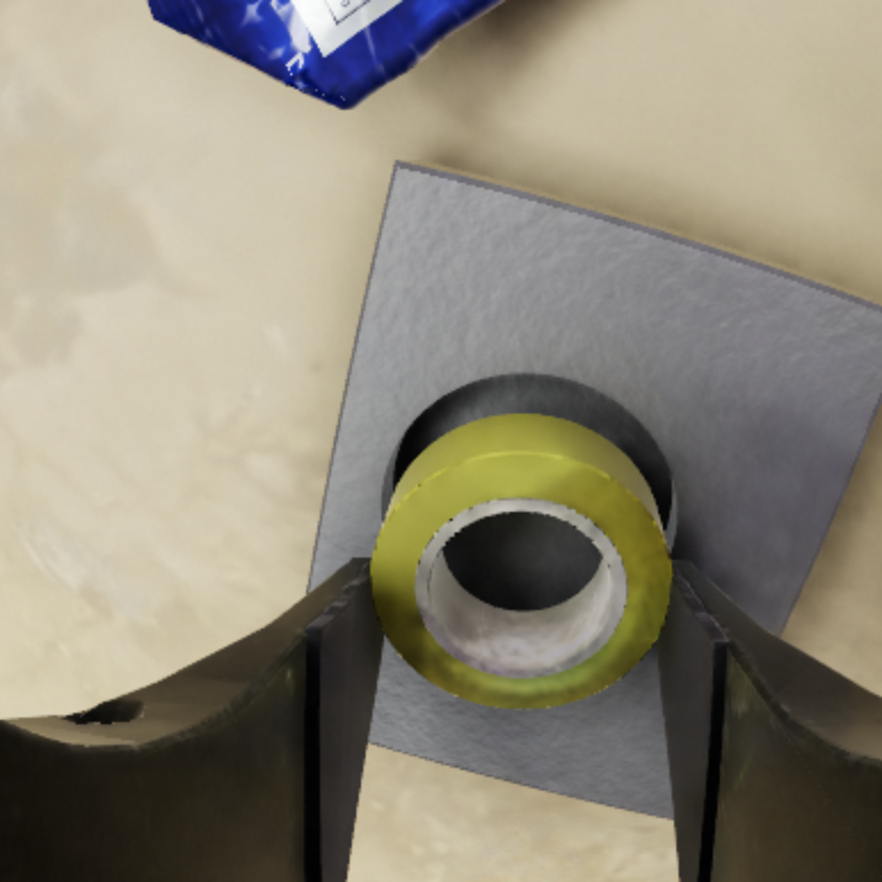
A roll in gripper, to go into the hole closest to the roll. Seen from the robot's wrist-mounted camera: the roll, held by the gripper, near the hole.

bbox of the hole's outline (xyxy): [381, 373, 677, 646]
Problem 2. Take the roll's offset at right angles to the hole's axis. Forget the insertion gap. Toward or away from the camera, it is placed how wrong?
Too far away from the camera
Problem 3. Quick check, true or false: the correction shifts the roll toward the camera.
True
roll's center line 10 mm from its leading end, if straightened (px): x=518, y=568
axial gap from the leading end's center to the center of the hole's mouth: 3 mm
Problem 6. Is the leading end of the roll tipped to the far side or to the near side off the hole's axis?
near side
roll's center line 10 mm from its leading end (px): x=521, y=571
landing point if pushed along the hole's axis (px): x=524, y=536
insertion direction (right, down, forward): [0.11, -0.37, 0.92]
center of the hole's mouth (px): x=527, y=519
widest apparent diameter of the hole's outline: 296 px
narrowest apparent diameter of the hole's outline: 270 px
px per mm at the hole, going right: 5.6
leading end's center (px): x=523, y=542
